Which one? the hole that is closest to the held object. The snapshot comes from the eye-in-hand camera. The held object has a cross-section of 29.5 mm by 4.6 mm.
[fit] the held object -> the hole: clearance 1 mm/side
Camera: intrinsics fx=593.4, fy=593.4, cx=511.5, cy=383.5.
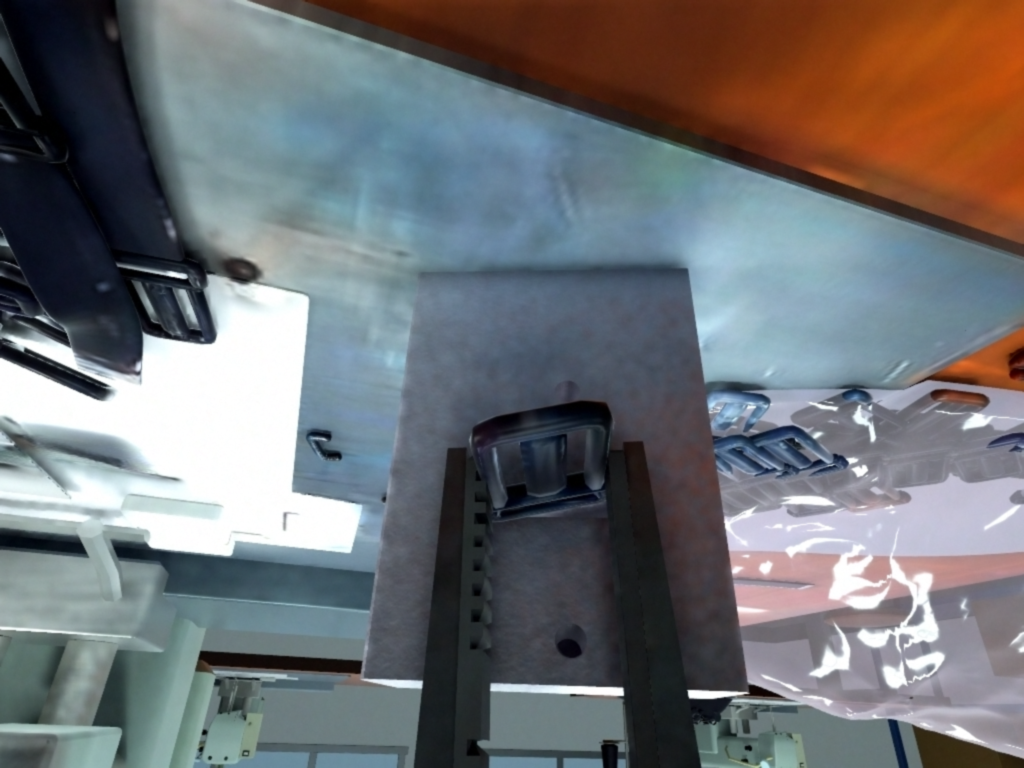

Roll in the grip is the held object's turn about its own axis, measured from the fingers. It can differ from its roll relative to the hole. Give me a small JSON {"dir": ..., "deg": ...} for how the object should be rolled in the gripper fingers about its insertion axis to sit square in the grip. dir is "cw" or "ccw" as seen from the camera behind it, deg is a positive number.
{"dir": "cw", "deg": 9}
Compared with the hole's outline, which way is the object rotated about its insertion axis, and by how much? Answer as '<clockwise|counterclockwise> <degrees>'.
counterclockwise 12
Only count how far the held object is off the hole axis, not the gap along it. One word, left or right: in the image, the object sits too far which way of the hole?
left
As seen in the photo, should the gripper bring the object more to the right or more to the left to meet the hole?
It should bring it more to the right.
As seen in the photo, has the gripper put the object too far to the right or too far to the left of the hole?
It has put it too far to the left.
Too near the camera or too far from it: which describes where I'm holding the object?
Too near the camera.
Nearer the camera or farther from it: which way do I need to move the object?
Farther from it.
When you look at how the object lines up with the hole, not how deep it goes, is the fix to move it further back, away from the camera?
Yes
